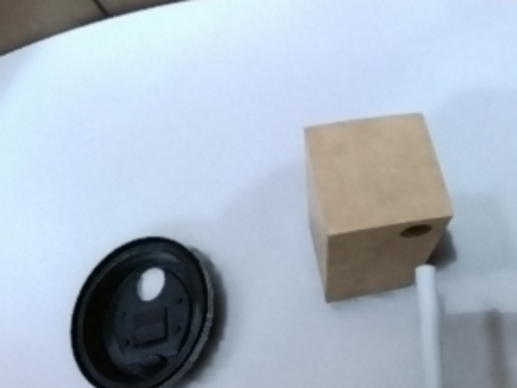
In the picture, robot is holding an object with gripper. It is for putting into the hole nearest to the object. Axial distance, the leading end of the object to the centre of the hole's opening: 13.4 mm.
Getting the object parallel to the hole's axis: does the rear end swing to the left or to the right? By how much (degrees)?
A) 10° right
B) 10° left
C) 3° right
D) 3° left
A
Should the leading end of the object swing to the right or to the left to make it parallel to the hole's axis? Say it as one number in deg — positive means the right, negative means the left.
-10
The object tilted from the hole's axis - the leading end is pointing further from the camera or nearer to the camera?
further
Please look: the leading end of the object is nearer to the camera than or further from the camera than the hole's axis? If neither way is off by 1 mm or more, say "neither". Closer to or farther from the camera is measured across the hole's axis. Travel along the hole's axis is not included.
further
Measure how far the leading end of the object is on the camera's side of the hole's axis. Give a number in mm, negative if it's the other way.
-6.5
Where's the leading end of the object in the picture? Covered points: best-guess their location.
(425, 269)
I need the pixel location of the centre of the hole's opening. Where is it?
(415, 231)
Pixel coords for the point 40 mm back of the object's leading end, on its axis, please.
(432, 373)
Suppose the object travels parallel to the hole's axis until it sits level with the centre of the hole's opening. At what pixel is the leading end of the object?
(416, 237)
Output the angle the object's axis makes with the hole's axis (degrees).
11°
